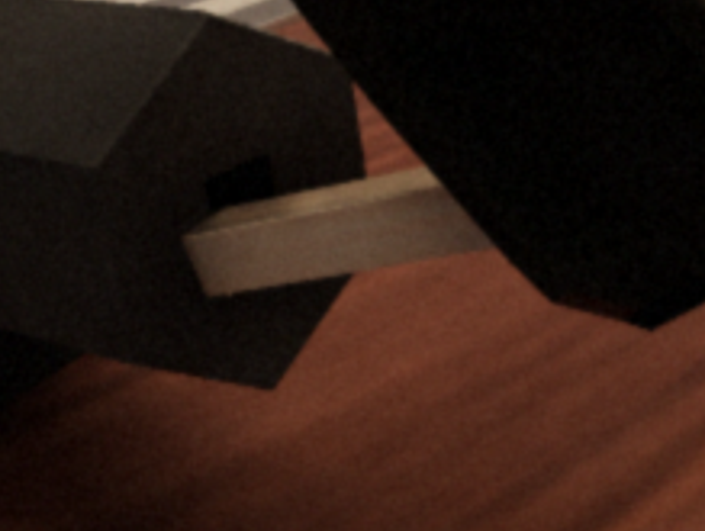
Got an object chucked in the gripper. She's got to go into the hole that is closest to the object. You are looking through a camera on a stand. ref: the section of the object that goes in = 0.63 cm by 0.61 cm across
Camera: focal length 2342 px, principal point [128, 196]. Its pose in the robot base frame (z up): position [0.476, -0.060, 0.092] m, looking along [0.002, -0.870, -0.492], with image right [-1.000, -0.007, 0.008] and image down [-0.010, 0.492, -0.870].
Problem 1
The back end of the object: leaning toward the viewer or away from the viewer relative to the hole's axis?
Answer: Toward

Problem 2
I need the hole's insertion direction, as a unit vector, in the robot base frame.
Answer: [0.64, -0.72, -0.26]

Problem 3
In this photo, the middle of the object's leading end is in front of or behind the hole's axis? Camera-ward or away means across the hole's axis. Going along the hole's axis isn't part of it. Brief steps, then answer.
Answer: Leading end at [211, 253], hole at [243, 206]
Gap along the axis ≈ 1.1 mm
Pushed straight in, it lands at [203, 251]
Its miss has a component of 30.4 px toward the viewer
Scale that way ≈ 8.25 px/mm
Offset = 30.4 / 8.25 = 3.7 mm
Answer: In front

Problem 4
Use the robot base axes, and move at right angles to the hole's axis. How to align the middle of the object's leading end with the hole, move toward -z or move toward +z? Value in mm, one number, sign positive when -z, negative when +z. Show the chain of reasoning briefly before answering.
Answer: Move toward the bottom of the picture ≈ -4.6 mm, along [0.19, 0.49, -0.85]
Move away from the viewer ≈ 3.7 mm, along [-0.74, -0.50, -0.45]
z: -4.6 × -0.85 + 3.7 × -0.45 = 2.2 mm
Answer: -2.2

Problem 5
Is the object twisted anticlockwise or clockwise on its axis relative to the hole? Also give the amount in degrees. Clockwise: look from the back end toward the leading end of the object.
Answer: Anticlockwise, 5°

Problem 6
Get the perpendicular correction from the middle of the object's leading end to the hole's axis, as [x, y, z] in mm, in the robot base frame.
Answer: [-3.6, -4.1, 2.3]

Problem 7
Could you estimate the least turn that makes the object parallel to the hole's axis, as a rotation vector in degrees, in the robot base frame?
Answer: [-13, -10, -5]

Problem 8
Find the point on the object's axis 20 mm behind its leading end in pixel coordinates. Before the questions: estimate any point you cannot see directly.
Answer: [374, 219]

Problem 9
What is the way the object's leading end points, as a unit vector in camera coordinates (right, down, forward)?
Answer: [-0.63, 0.16, 0.76]

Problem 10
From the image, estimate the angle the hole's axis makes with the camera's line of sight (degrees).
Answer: 44°

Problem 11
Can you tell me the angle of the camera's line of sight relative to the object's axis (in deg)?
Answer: 42°

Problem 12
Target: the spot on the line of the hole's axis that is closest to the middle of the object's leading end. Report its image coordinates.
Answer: [252, 208]
